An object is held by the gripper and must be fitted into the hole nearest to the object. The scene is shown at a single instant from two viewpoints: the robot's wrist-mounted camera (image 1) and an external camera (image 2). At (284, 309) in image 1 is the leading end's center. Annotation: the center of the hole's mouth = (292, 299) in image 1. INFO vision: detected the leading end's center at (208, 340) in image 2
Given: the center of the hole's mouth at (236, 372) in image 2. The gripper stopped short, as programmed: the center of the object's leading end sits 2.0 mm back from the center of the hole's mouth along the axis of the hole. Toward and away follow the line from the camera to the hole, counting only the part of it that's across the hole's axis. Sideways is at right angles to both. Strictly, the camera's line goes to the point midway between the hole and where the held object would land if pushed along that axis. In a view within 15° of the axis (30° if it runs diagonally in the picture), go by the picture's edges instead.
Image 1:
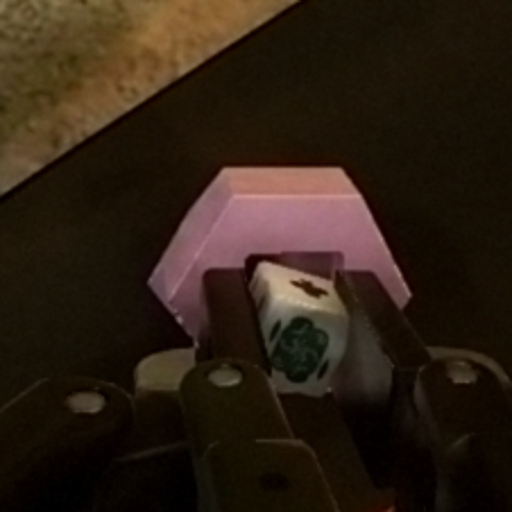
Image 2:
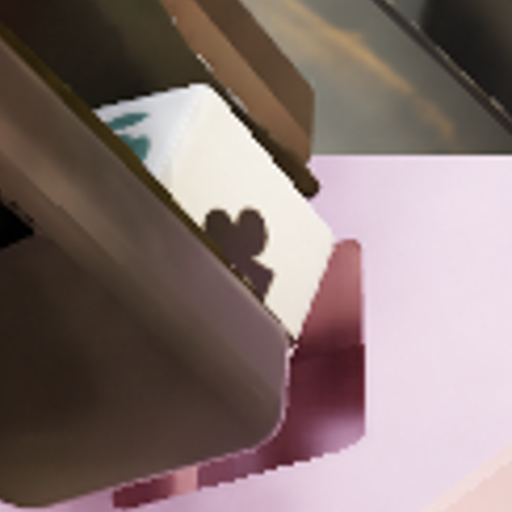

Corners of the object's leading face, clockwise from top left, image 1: (260, 255), (341, 282), (306, 360), (226, 335)
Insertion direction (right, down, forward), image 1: [-0.01, -0.34, 0.94]
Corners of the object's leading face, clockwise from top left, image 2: (159, 259), (351, 236), (267, 438), (73, 437)
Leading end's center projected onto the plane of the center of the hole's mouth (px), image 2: (224, 358)
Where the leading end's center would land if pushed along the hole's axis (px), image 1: (282, 304)
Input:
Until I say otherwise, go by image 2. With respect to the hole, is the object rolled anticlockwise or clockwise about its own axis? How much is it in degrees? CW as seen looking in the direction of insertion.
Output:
Clockwise, 19 deg
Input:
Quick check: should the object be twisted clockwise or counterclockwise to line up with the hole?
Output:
counterclockwise
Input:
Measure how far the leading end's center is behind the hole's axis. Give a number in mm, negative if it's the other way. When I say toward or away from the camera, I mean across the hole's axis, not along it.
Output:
2.1
